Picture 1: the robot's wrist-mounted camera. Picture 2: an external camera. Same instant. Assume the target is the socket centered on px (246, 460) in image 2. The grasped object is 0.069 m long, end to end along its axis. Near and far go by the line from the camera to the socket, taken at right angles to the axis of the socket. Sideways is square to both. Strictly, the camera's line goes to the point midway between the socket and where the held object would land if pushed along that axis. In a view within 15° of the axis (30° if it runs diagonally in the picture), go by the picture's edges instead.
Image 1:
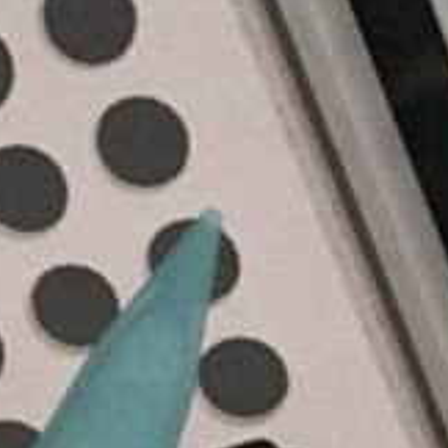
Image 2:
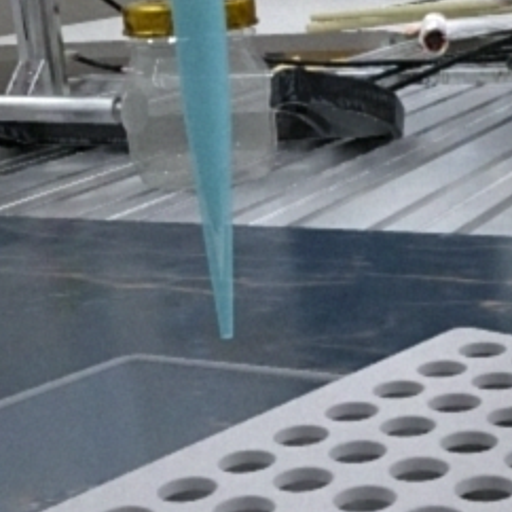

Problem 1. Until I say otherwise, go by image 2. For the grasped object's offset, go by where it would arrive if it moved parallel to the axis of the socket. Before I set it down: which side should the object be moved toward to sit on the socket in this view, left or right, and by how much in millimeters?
Right, 0.7 millimeters
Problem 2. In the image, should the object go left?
No
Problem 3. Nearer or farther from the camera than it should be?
farther
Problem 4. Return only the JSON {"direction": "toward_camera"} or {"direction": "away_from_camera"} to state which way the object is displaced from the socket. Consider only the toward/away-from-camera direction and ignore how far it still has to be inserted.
{"direction": "away_from_camera"}
